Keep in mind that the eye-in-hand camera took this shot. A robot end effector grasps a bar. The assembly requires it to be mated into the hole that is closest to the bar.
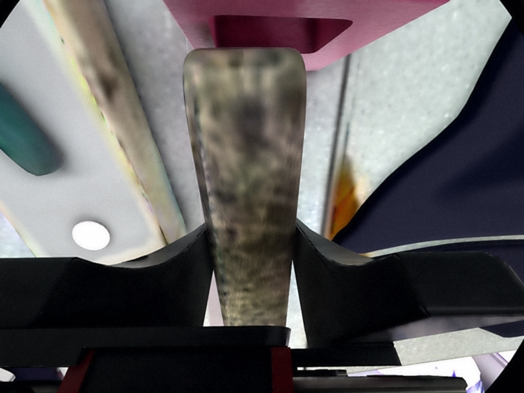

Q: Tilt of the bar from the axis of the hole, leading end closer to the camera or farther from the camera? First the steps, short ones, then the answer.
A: If it were straight, the bar would be seen about 77° from end-on
It's seen about 85° from end-on
Its back end leans 85 - 77 = 8° farther from the camera, so its leading end points closer to the camera
=> Closer
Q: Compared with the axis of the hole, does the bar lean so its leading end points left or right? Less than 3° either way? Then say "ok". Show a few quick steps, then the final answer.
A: Leading end at (245, 50)
50 mm back along its center line: (250, 160)
If it were straight, that would be at (250, 164)
The difference has a component of 0.6 px left
At about 1.86 px/mm, that's 0.6 / 1.86 = 0.3 mm
Its back end leans asin(0.3 / 50) = 0° that way
=> ok
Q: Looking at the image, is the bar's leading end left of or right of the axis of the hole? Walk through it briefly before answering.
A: Leading end at (245, 50), hole at (273, 39)
Gap along the axis ≈ 4.5 mm
Pushed straight in, it lands at (245, 37)
Its miss has a component of 28.3 px left
Scale that way ≈ 2.32 px/mm
Offset = 28.3 / 2.32 = 12.2 mm
=> Left
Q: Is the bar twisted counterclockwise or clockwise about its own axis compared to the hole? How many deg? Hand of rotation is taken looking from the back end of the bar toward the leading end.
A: 7° counterclockwise
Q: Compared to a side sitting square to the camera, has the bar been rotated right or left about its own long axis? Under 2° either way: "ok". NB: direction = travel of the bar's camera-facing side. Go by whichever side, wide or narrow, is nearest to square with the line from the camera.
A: Left
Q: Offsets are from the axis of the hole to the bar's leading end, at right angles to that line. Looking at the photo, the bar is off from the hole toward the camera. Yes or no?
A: Yes
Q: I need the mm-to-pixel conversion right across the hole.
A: 2.3
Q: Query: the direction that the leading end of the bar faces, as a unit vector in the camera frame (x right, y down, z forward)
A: [-0.01, -0.86, -0.51]
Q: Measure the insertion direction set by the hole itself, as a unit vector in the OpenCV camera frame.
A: [-0.01, -0.93, -0.37]
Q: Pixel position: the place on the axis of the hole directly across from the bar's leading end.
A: (273, 51)
